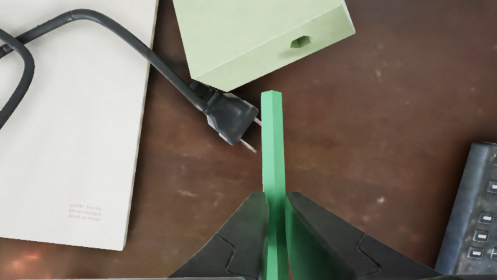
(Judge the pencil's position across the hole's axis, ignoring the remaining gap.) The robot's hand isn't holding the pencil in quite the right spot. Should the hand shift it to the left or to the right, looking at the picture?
It should shift it to the right.
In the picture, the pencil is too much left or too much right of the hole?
Too much left
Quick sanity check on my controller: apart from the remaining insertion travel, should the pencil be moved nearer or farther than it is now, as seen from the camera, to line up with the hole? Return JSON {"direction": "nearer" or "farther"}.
{"direction": "nearer"}
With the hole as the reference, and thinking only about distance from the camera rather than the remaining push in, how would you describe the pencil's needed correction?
Closer to the camera
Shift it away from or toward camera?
Toward
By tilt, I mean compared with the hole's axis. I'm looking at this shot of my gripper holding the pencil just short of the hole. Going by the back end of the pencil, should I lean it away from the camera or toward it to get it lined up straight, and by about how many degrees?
Away from the camera, 8°
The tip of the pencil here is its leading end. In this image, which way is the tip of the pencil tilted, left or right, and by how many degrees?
Right, 13 degrees
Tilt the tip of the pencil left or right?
Left
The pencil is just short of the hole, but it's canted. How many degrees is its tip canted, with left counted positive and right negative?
-13°
